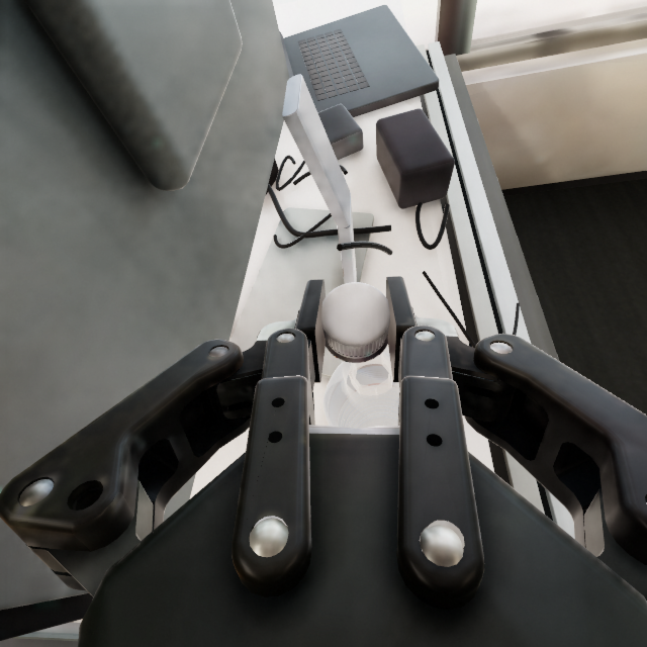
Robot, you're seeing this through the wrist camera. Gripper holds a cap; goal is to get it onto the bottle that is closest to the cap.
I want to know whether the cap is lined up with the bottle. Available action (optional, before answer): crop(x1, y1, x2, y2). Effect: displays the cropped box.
crop(270, 280, 410, 420)
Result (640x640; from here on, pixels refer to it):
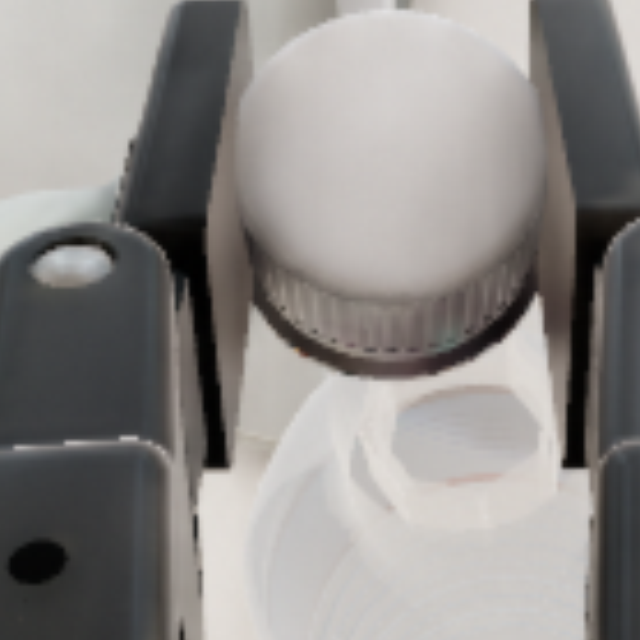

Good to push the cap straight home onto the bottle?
Not yet. Tilt the cap's back end 4° to the left and 6° further from the camera, pivoting on its bottom. Shift the cap 3 mm to the right and 1 mm nearer to the camera. Then guide it straight on.
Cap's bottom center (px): [390, 231]
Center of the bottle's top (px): [459, 407]
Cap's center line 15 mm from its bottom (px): [388, 153]
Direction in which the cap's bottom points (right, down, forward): [0.09, 0.42, 0.90]
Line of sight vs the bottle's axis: 24°
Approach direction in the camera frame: [0.17, 0.51, 0.84]
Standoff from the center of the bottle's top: 37 mm
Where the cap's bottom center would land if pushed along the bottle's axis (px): [425, 403]
